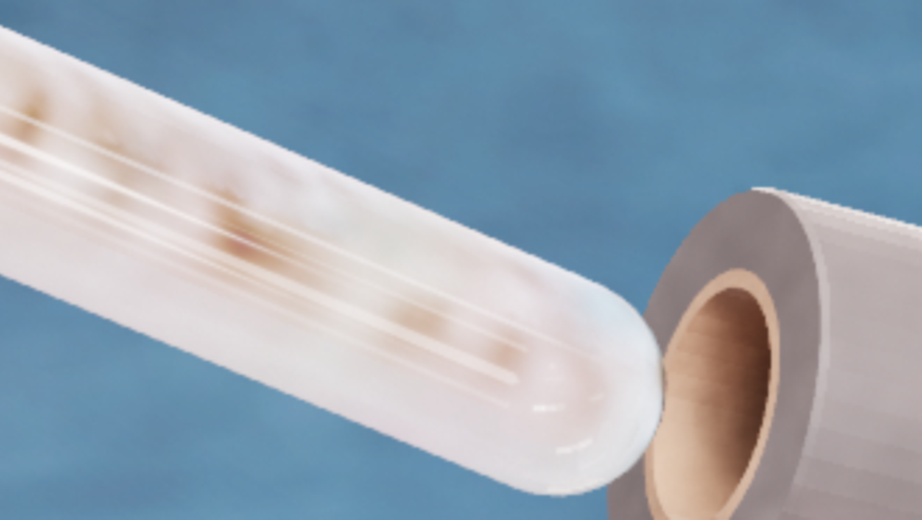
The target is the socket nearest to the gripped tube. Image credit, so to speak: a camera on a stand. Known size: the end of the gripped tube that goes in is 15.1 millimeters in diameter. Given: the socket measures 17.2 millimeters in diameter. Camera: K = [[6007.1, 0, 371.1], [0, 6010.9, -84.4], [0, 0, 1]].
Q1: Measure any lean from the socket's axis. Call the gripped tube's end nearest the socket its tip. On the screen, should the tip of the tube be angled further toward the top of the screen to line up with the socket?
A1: Yes
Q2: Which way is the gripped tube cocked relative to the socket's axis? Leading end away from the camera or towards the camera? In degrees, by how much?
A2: 0.2 degrees away
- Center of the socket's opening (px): (710, 407)
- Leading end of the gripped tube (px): (648, 424)
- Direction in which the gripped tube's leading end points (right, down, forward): [0.85, 0.38, 0.35]
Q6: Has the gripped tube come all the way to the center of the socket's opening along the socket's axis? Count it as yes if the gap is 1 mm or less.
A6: No
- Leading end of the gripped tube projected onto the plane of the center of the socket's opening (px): (705, 438)
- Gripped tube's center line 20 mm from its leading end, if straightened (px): (390, 362)
